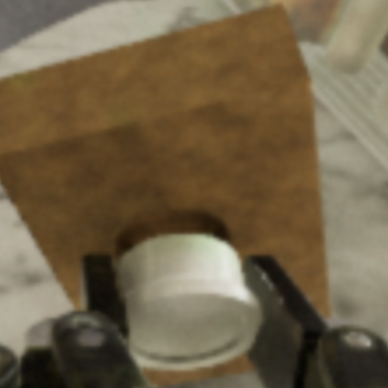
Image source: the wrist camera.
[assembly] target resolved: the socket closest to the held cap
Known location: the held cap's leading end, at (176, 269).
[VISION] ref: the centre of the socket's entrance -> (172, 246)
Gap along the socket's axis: 17.1 mm
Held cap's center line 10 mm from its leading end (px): (181, 307)

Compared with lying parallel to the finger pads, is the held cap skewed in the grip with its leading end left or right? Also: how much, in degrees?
0.3° left
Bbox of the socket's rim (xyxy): [114, 209, 231, 279]
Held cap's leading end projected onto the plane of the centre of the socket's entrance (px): (168, 212)
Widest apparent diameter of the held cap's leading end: 125 px
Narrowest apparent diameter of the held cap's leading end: 68 px

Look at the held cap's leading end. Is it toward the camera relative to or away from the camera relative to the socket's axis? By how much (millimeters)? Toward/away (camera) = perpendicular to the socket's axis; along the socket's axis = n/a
14.3 mm toward

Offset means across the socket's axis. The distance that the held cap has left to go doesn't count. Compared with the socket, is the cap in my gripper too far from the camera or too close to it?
It's too close to the camera.
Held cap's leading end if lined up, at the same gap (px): (180, 302)
